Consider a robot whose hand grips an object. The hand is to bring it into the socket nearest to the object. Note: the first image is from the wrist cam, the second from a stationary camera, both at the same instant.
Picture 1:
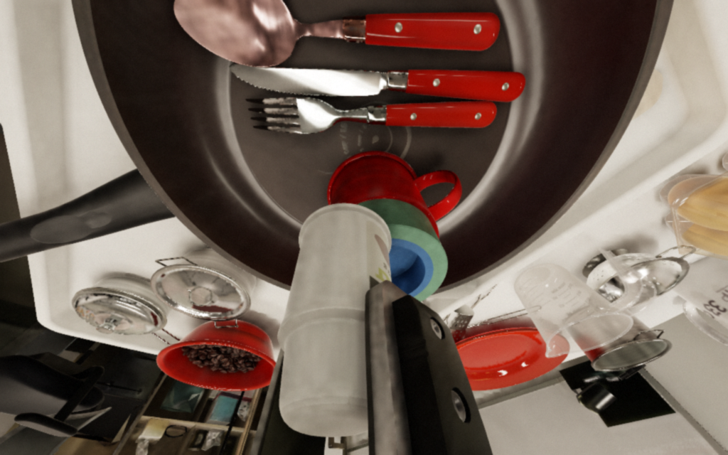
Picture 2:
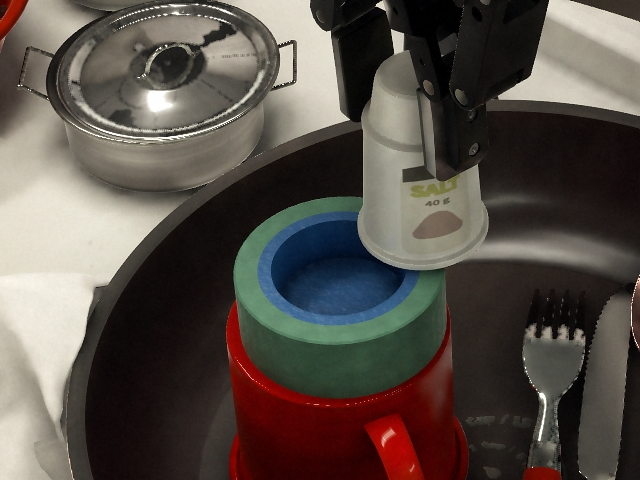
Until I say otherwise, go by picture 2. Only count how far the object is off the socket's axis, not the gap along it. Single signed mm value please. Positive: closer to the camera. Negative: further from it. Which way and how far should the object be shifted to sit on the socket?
17.2
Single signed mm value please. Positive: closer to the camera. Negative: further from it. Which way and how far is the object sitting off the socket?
-17.2
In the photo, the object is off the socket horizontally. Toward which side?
The right side
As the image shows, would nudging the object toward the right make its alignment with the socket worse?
Yes
